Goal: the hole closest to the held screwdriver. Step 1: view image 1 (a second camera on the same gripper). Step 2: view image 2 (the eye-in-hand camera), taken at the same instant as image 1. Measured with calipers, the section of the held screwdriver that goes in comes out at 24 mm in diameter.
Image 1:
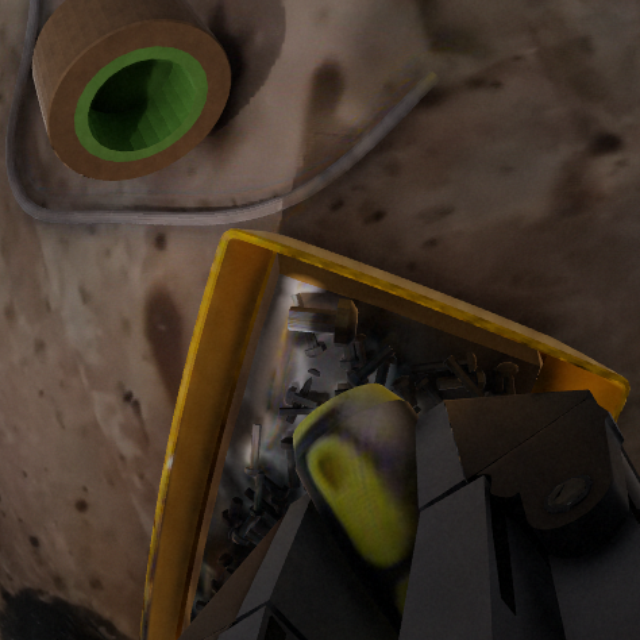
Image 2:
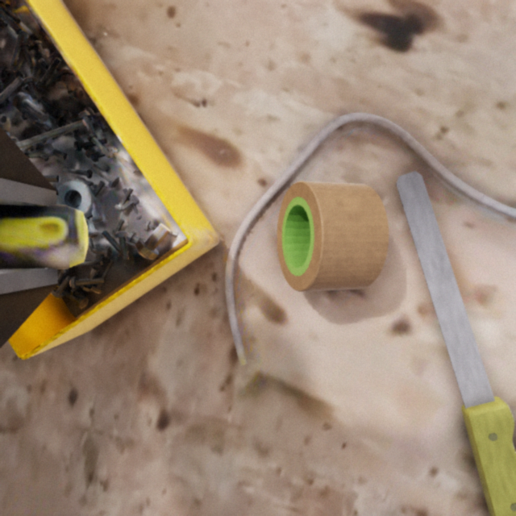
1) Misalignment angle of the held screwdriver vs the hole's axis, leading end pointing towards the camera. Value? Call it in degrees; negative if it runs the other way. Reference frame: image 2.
-5
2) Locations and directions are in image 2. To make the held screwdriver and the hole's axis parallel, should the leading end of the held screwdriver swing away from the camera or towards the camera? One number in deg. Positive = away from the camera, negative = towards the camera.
-5
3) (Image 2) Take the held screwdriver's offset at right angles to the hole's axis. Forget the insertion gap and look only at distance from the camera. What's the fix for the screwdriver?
Move it toward the camera.
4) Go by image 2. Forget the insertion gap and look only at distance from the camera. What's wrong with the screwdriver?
Too far from the camera.
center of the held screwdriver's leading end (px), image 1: (335, 407)
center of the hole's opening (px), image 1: (142, 107)
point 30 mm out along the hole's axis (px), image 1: (184, 189)
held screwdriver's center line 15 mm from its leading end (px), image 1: (376, 477)
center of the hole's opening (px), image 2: (296, 236)
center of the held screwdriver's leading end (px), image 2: (87, 237)
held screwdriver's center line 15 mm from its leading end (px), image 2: (43, 237)
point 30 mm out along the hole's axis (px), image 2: (225, 236)
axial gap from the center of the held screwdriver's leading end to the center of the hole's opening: 80.4 mm
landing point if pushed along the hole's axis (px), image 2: (283, 236)
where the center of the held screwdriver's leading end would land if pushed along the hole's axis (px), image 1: (174, 134)
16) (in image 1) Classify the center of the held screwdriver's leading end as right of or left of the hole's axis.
right
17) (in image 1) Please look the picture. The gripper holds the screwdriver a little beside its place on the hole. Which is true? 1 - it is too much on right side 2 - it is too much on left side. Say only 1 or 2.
1
